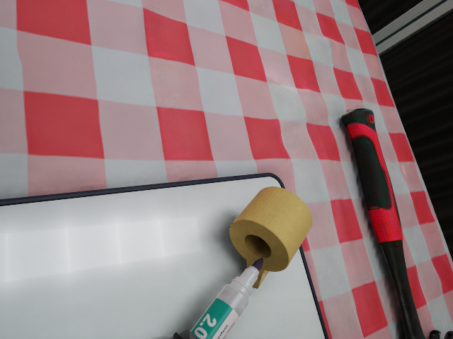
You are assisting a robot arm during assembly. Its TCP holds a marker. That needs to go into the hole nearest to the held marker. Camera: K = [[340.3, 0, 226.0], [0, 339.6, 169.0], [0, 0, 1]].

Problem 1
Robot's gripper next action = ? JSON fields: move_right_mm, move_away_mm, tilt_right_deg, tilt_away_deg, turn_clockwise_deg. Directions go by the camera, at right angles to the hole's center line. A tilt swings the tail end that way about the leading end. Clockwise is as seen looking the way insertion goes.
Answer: {"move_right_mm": -6.4, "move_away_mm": -3.5, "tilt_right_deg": 1, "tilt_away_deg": -9, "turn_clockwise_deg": 0}
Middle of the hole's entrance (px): (257, 246)
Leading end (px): (262, 258)
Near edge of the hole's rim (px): (262, 239)
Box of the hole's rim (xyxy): [244, 234, 271, 258]
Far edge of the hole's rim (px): (252, 253)
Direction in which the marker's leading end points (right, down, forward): [0.59, -0.62, 0.51]
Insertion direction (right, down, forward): [0.55, -0.53, 0.64]
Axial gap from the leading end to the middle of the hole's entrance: 2.4 mm
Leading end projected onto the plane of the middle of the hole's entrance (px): (264, 255)
